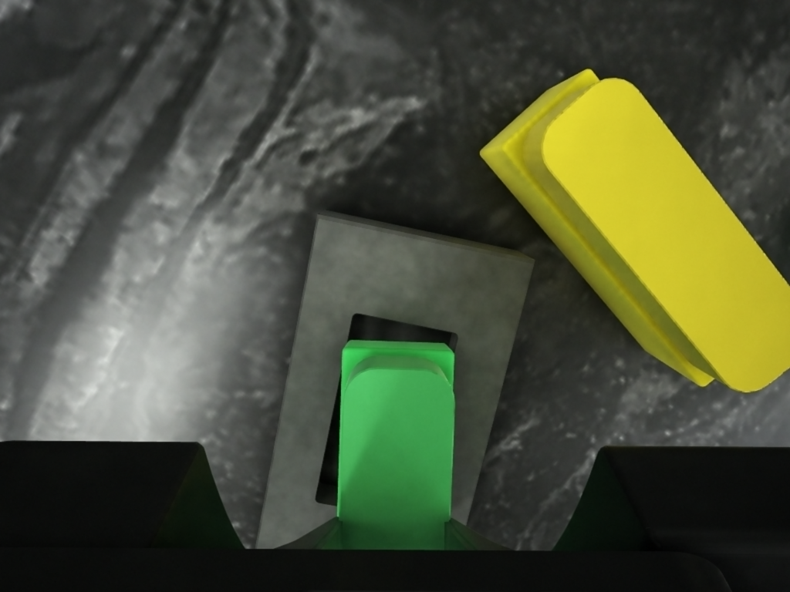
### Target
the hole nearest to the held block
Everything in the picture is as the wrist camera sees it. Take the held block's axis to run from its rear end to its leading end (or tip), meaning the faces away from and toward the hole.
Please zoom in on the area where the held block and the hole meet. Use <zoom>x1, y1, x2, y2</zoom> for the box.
<zoom>240, 222, 610, 592</zoom>
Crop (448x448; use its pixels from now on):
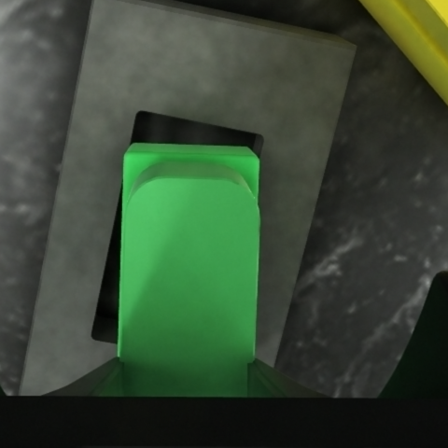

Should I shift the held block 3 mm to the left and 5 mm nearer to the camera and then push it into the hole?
Not yet. Swing the held block's rear end 9 degrees further from the camera, pivoting on its leading end. Roll it 10 degrees clockwise, as seen from its rear end. Then make that move, and slide it straight in.

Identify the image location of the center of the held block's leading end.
(186, 265)

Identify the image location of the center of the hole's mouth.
(175, 239)

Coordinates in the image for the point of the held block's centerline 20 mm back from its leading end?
(187, 291)

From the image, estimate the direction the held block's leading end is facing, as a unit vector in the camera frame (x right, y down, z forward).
[-0.02, -0.05, 1.00]

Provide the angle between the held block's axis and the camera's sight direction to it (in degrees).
17

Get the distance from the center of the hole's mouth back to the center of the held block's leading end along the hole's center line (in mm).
6

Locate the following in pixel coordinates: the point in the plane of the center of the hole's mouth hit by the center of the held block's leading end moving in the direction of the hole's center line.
(185, 255)

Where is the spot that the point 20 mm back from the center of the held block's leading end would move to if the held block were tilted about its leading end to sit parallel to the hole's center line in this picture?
(188, 303)
